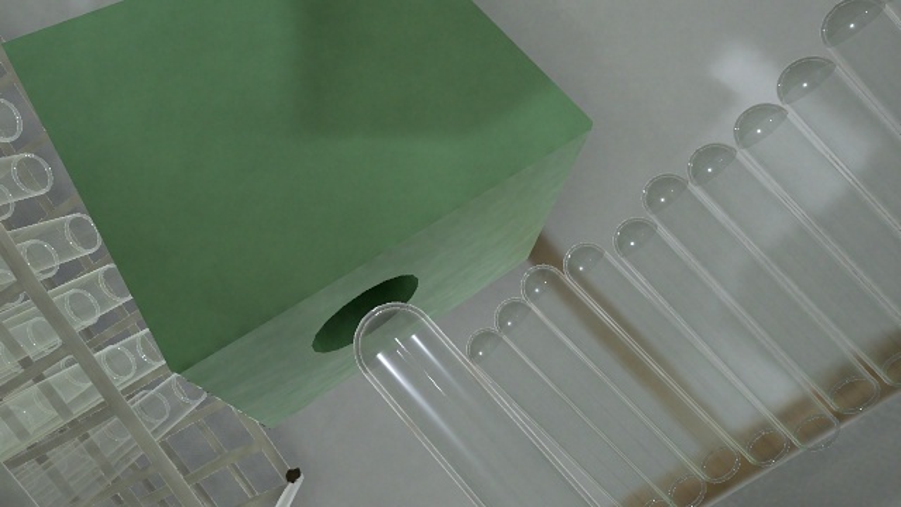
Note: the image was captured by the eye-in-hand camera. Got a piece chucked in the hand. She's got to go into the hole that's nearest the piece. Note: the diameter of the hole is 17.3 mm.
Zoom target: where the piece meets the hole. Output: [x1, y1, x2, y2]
[260, 87, 680, 507]
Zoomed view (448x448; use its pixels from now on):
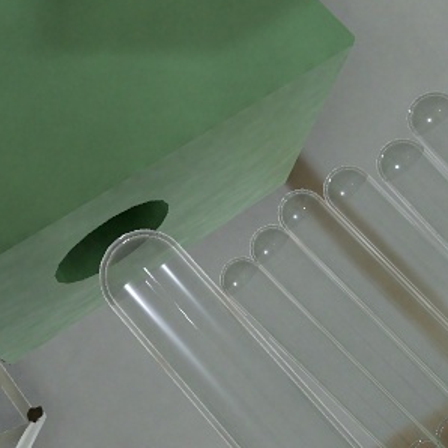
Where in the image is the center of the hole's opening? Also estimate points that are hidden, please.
(114, 242)
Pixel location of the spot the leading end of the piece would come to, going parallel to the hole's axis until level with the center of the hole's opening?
(112, 236)
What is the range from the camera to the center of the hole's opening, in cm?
7.6 cm
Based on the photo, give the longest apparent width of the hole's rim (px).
134
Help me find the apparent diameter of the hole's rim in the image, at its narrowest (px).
41
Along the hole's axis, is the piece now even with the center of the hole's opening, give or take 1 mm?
yes
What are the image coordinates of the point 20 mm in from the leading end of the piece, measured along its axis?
(222, 363)
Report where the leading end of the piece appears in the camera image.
(115, 241)
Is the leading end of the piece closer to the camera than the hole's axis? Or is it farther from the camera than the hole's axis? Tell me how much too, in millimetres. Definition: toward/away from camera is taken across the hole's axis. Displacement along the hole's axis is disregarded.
2.5 mm closer
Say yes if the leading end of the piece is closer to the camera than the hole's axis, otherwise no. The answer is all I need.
yes
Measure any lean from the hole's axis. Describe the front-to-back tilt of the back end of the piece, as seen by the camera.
Leaning away from the camera
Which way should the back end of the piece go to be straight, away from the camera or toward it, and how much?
Toward the camera, 6.6 degrees.
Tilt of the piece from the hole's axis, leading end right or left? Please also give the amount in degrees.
6.6 degrees left
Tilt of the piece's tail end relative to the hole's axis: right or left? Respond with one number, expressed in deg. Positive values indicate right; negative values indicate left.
6.6
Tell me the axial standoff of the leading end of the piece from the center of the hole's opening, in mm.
0.8
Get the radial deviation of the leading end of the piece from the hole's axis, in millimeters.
2.5
